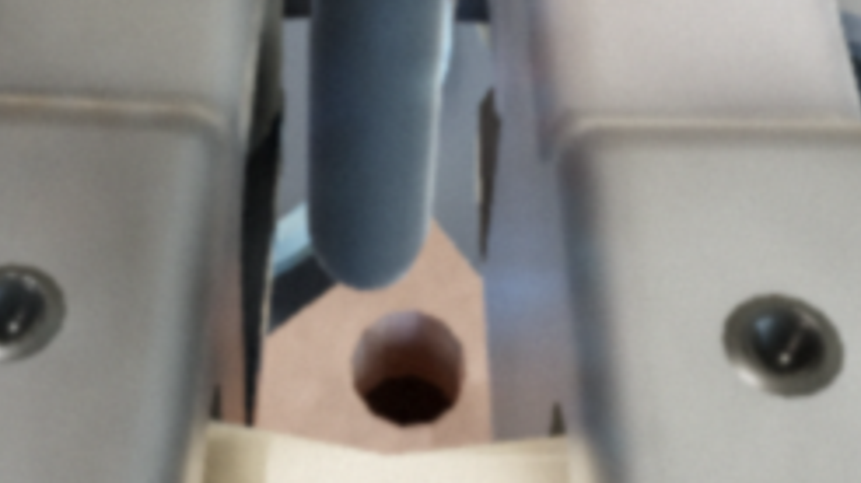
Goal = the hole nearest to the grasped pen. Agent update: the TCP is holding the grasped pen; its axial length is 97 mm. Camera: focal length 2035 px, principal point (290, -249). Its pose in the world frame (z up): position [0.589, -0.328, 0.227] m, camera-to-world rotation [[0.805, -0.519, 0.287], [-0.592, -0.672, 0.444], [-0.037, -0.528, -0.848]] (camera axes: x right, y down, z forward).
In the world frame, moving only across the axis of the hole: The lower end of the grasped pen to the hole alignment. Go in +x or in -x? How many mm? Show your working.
Move right ≈ 4.1 mm, along [0.78, -0.62, 0.00]
Move away from the camera ≈ -2.2 mm, along [0.62, 0.78, 0.00]
x: 4.1 × 0.78 + -2.2 × 0.62 = 1.8 mm
=> 1.8 mm +x
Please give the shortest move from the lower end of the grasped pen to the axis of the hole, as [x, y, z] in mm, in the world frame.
[1.8, -4.3, 0.0]
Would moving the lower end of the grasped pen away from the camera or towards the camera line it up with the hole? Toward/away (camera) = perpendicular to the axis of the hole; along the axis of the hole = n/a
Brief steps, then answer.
Lower end at (366, 248), hole at (408, 367)
Gap along the axis ≈ 30.2 mm
Pushed straight in, it lands at (368, 343)
Its miss has a component of 22.3 px away from the camera
Scale that way ≈ 9.95 px/mm
Offset = 22.3 / 9.95 = 2.2 mm
=> towards
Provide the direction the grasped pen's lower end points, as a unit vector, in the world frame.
[-0.19, -0.20, -0.96]
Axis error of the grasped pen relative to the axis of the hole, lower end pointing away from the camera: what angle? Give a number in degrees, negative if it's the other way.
-16
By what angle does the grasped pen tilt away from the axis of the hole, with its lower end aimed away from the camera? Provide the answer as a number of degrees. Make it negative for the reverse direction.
-16
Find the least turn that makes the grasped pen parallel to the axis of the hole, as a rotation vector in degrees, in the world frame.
[11, -11, 0]
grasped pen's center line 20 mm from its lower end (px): (372, 109)
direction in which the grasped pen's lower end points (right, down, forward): [0.00, 0.74, 0.68]
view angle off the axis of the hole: 15°
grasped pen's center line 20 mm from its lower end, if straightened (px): (365, 168)
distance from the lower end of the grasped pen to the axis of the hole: 4.7 mm
